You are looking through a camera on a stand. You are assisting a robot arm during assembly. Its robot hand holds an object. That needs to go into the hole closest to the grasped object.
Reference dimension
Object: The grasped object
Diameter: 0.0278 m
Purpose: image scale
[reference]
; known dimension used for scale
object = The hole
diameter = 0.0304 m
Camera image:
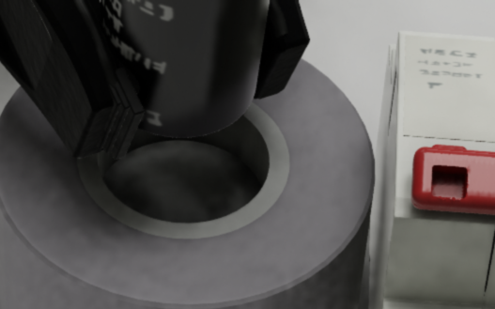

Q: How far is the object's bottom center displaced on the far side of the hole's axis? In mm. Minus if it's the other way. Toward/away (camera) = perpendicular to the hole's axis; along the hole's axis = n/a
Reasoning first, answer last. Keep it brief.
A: Bottom at (175, 81), hole at (183, 158)
Gap along the axis ≈ 18.2 mm
Pushed straight in, it lands at (171, 153)
Its miss has a component of 4.6 px away from the camera
Scale that way ≈ 4.16 px/mm
Offset = 4.6 / 4.16 = 1.1 mm
Answer: 1.1
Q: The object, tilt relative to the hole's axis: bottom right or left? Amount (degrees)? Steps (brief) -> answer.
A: Bottom at (175, 81)
10 mm back along its center line: (179, 41)
If it were straight, that would be at (177, 40)
The difference has a component of 3.0 px right
At about 5.92 px/mm, that's 3.0 / 5.92 = 0.5 mm
Its top leans asin(0.5 / 10) = 3° that way, so its bottom points left
Answer: Left, 3°
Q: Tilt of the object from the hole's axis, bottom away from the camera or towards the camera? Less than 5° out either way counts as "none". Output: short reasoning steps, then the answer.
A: If it were straight, the object would be seen about 44° from end-on
It's seen about 43° from end-on
Its top leans 44 - 43 = 1° towards the camera, so its bottom points away from the camera
Answer: none
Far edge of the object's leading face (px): (178, 22)
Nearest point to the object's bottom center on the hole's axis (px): (187, 86)
